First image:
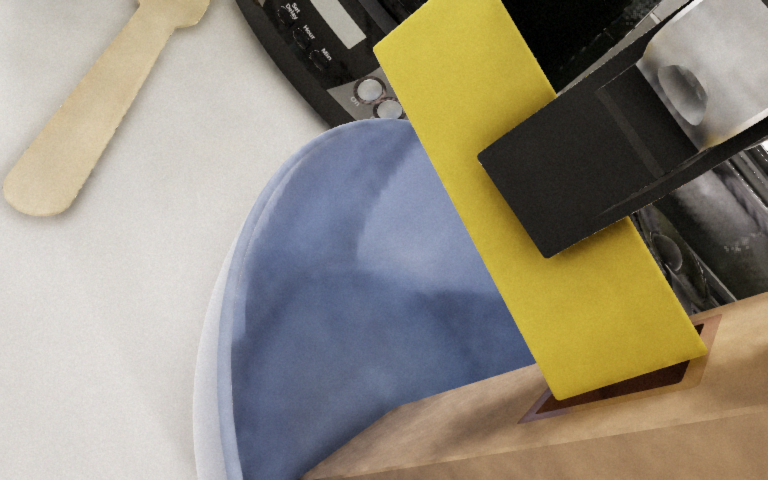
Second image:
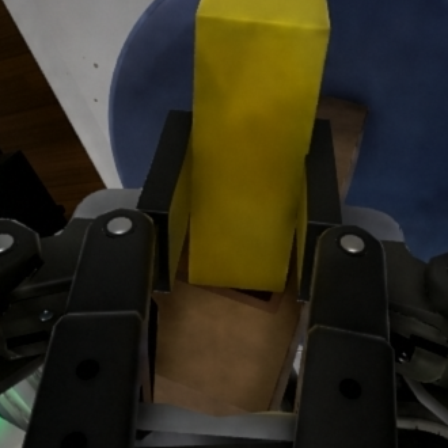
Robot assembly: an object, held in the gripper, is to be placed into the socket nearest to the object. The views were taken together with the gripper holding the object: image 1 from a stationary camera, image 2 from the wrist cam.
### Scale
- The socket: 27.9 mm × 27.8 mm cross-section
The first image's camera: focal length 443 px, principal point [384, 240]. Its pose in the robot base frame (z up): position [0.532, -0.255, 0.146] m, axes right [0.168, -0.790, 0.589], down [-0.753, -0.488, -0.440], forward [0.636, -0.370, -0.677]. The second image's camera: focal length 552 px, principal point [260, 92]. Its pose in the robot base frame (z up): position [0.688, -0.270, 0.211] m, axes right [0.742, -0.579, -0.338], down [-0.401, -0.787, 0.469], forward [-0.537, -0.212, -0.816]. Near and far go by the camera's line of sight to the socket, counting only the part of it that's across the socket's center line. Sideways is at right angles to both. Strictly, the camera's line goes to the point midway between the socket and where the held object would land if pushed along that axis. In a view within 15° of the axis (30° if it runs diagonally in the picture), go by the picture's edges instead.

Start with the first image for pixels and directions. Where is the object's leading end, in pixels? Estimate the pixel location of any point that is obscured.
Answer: [625, 357]

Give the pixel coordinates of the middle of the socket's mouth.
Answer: [620, 368]

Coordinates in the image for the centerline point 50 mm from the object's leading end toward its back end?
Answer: [505, 143]

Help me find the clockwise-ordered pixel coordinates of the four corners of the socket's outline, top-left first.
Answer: [581, 359], [705, 322], [681, 382], [534, 414]

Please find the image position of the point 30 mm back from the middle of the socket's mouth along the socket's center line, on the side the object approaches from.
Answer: [542, 237]

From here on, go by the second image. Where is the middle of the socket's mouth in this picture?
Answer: [239, 249]

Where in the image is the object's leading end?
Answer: [239, 251]

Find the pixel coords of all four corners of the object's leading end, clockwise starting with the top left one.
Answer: [200, 214], [284, 222], [283, 293], [188, 284]

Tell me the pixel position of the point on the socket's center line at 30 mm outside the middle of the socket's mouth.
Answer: [247, 171]

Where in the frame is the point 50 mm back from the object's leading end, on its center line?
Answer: [253, 111]

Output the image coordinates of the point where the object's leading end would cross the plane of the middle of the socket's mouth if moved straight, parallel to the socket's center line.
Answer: [239, 254]

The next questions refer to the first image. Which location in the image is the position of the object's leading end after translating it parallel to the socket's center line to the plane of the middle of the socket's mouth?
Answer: [629, 364]

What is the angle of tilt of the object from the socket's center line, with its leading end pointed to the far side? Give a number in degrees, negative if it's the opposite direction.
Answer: 0

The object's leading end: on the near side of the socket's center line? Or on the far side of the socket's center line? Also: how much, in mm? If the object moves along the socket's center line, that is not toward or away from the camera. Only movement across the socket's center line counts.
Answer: Near side, 0.1 mm

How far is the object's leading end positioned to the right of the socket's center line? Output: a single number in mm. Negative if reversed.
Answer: 1.9

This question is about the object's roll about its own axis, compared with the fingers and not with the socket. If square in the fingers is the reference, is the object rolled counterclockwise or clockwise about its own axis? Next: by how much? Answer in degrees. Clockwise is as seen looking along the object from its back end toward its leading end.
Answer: 0°

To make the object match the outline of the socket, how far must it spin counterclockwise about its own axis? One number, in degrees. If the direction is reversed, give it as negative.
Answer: -17

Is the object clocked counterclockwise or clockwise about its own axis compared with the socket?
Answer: Counterclockwise
